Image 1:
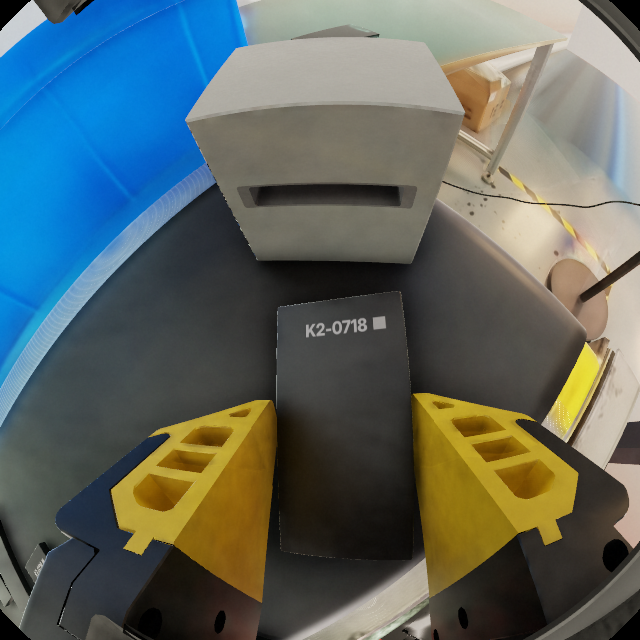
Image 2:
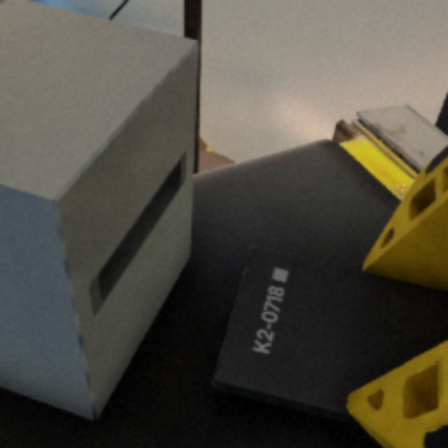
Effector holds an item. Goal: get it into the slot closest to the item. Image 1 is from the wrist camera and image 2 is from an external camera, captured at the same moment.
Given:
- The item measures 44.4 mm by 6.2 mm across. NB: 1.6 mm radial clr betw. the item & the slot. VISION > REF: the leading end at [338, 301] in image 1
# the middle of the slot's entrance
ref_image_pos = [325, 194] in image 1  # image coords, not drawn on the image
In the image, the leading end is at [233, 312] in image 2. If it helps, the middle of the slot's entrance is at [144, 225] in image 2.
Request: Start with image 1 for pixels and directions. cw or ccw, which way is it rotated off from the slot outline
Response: ccw
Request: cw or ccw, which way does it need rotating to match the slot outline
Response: cw
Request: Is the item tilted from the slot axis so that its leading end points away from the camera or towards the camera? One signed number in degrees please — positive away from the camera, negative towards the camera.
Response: 0.2
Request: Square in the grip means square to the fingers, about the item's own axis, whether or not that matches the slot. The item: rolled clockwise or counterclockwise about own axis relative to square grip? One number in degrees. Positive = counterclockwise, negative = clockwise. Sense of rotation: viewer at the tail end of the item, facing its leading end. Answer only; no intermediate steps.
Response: 13.2
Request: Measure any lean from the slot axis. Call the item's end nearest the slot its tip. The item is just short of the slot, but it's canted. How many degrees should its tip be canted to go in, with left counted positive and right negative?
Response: -4.9°
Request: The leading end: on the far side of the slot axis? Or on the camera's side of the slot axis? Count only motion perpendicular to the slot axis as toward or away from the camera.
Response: Far side
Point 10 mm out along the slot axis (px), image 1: [324, 219]
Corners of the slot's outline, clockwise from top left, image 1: [248, 187], [404, 186], [400, 206], [255, 206]
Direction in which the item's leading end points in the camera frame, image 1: [-0.02, -0.95, 0.31]
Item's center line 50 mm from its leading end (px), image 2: [408, 355]
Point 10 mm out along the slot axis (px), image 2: [181, 236]
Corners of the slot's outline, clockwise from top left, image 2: [180, 159], [180, 186], [101, 303], [98, 275]
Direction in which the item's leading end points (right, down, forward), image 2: [-0.97, -0.23, 0.10]
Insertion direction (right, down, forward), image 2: [-0.94, -0.29, 0.16]
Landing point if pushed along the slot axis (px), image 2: [153, 287]
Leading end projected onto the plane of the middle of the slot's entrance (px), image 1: [340, 242]
